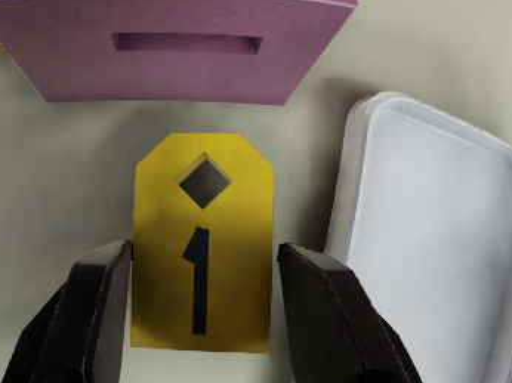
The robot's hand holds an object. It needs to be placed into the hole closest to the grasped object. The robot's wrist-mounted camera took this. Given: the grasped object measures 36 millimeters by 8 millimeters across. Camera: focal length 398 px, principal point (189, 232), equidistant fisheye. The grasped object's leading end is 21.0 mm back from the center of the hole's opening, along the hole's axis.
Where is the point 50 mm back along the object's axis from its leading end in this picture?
(200, 322)

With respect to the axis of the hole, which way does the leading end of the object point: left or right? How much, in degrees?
right, 1°

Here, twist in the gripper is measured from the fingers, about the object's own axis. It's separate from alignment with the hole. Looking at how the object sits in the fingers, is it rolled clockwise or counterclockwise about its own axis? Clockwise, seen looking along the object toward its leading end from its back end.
counterclockwise

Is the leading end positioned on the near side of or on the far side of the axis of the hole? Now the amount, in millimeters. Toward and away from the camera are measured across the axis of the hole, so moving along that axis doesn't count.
far side, 15 mm

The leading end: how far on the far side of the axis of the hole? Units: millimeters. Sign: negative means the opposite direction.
15

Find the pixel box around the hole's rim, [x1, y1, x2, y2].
[111, 32, 263, 55]

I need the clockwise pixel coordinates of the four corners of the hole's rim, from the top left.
(111, 32), (263, 37), (256, 55), (115, 51)

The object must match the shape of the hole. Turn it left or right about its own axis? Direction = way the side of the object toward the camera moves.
right

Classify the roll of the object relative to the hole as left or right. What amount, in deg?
left, 9°

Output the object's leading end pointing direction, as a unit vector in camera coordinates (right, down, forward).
[0.03, -1.00, 0.07]

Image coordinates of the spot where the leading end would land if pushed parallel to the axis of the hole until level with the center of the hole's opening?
(205, 68)

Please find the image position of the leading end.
(205, 136)

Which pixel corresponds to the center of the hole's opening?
(187, 42)

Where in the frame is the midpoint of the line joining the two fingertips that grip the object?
(201, 257)

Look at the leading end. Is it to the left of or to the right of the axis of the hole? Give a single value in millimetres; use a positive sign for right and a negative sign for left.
5

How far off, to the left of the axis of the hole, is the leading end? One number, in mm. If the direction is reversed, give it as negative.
-5

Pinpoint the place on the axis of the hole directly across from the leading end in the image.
(185, 118)
